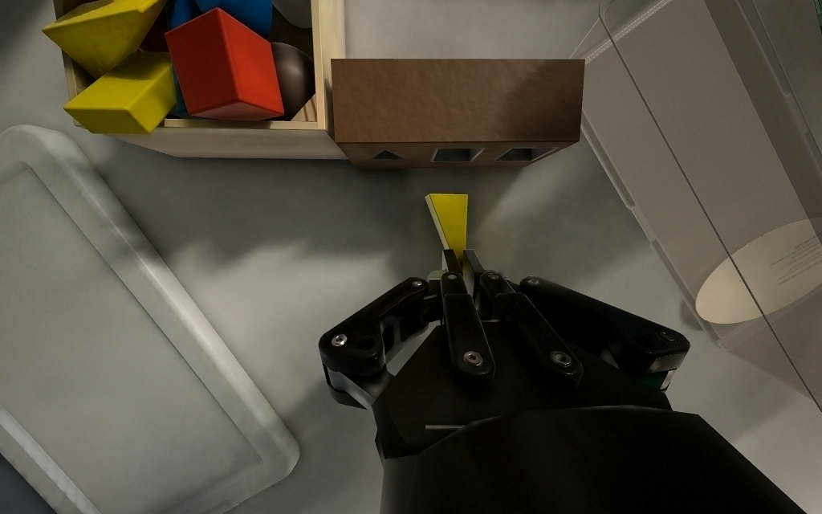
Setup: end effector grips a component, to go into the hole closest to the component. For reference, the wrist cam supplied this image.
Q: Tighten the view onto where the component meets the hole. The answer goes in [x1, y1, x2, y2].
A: [380, 100, 560, 280]
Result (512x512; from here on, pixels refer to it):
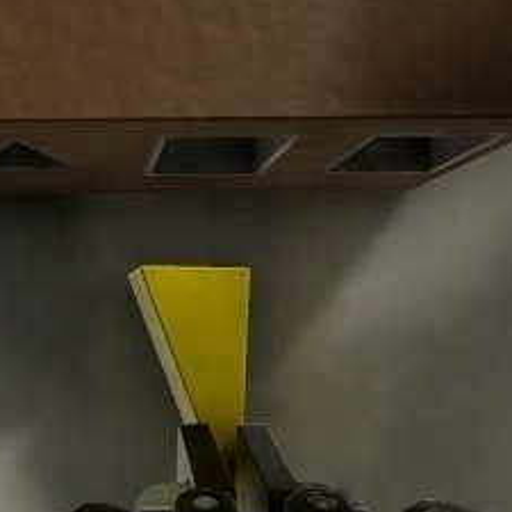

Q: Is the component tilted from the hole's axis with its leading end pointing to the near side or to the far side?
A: near side

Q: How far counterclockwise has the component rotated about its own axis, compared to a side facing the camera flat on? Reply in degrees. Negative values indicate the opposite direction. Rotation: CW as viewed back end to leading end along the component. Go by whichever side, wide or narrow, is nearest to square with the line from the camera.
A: -10

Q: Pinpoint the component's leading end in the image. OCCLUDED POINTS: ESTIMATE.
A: (184, 270)

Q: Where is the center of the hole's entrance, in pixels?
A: (214, 157)

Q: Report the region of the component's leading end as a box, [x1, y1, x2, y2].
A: [128, 265, 250, 275]

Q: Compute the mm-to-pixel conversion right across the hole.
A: 4.4

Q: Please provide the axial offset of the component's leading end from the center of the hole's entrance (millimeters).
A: 24.9

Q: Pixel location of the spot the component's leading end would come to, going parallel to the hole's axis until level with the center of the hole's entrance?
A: (184, 165)

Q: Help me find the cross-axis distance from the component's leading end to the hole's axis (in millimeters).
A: 8.8

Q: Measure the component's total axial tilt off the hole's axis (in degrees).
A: 3
